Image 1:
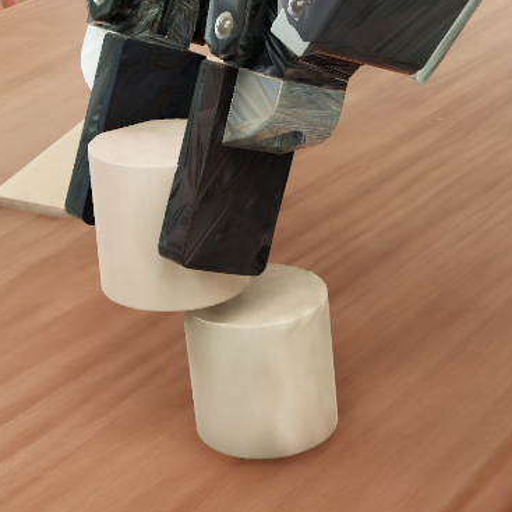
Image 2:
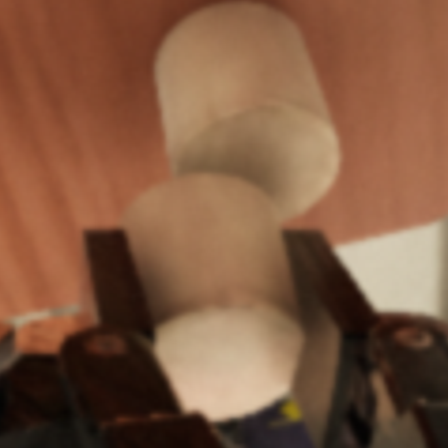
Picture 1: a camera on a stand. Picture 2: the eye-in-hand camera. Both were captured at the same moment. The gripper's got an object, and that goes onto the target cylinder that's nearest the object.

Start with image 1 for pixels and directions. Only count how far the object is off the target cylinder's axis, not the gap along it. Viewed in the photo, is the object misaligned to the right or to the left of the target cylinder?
Left

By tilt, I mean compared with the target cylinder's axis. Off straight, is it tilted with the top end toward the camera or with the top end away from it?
Top away

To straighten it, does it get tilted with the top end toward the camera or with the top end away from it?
Top toward

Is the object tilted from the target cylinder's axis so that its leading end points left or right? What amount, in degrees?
left, 2 degrees

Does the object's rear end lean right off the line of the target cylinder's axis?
yes

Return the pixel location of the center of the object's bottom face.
(175, 283)

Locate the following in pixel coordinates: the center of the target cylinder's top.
(254, 292)

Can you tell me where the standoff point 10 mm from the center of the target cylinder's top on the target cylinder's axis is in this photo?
(250, 246)

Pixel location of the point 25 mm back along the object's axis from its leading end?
(167, 162)

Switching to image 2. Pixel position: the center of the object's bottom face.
(196, 235)

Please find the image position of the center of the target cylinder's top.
(257, 171)

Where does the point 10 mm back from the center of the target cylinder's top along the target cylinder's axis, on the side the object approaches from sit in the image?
(268, 214)

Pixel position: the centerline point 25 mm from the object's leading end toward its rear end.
(216, 347)

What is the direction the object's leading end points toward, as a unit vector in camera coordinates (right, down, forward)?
[-0.03, -0.67, 0.75]

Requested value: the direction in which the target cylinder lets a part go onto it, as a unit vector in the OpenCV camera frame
[-0.03, -0.70, 0.71]

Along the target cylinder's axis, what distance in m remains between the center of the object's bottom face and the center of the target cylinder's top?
0.0032 m

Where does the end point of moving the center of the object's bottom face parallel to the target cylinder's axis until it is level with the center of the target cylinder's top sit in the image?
(193, 221)

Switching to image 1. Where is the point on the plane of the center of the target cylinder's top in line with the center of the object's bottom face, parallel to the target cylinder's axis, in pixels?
(177, 297)

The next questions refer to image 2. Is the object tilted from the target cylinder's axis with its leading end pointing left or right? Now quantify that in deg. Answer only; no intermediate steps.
0 degrees
